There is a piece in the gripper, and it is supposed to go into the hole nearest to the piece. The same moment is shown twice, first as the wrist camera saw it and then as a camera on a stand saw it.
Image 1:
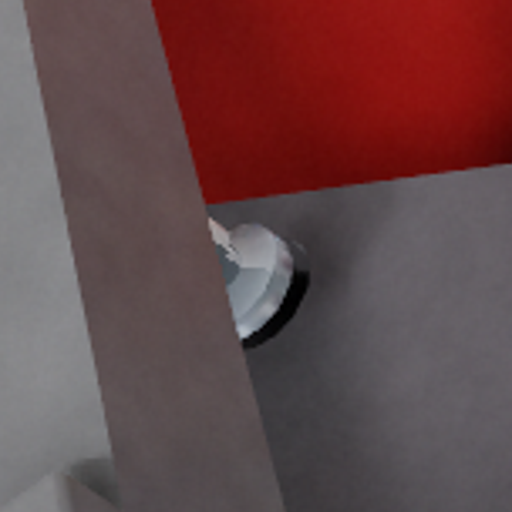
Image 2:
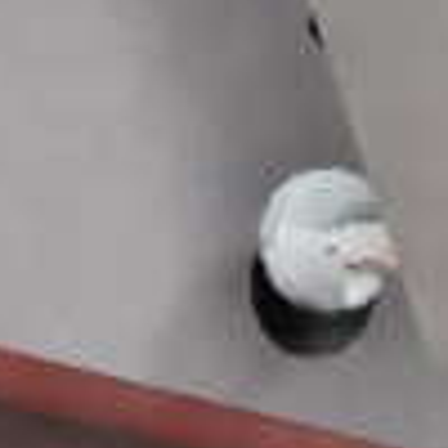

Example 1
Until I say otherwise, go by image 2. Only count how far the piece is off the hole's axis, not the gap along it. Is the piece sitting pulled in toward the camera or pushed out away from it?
Pulled in toward the camera, 1.5 mm.
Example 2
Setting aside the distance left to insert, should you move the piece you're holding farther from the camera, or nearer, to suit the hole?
Farther
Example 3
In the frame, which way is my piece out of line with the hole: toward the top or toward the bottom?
top
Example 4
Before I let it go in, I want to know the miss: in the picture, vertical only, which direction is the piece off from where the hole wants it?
Up
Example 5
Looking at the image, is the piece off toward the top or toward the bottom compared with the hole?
It's off toward the top of the image.
